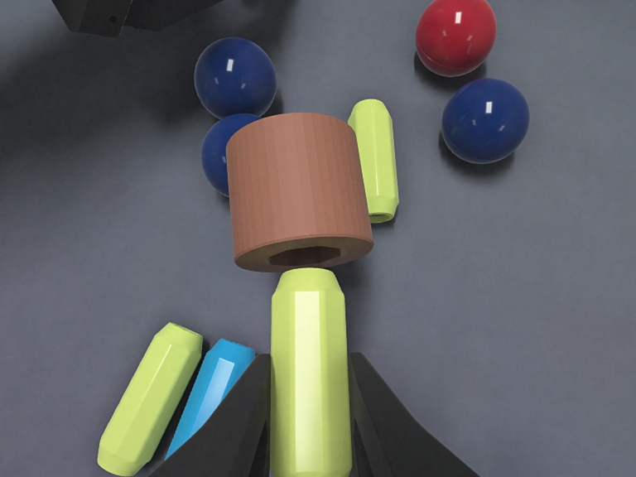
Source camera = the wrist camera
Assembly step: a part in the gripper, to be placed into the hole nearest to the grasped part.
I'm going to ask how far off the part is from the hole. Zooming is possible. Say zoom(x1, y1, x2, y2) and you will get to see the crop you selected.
zoom(90, 167, 400, 477)
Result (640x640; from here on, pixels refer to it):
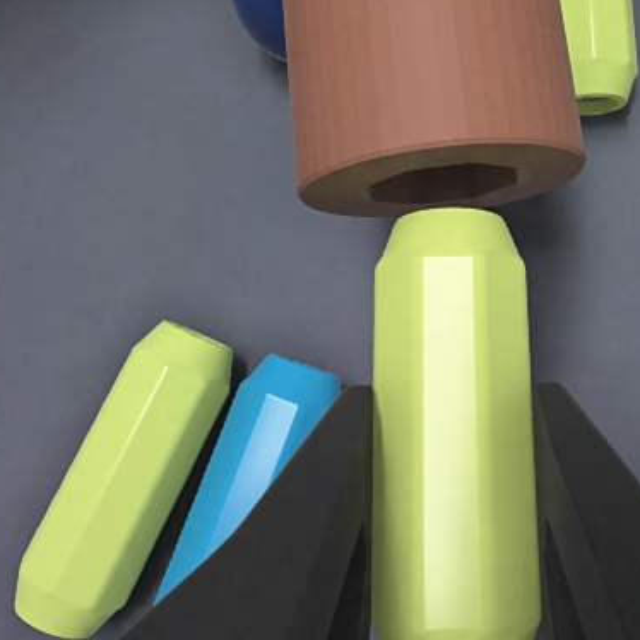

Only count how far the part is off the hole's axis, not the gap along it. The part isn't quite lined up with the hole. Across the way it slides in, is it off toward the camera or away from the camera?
toward

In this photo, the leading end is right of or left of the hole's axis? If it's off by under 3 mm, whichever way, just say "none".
none

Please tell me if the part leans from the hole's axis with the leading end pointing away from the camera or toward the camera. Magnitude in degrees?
Away, 3.7°

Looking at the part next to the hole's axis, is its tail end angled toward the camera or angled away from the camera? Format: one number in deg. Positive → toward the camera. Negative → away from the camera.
3.7

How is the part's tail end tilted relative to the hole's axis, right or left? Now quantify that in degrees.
Left, 5.6°

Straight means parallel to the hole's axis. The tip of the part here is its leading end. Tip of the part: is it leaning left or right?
Right.
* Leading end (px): (449, 220)
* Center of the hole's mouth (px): (443, 185)
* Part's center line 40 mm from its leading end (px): (456, 567)
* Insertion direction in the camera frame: [-0.12, -0.96, 0.27]
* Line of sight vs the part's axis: 75.3°
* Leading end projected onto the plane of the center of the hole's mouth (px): (445, 181)
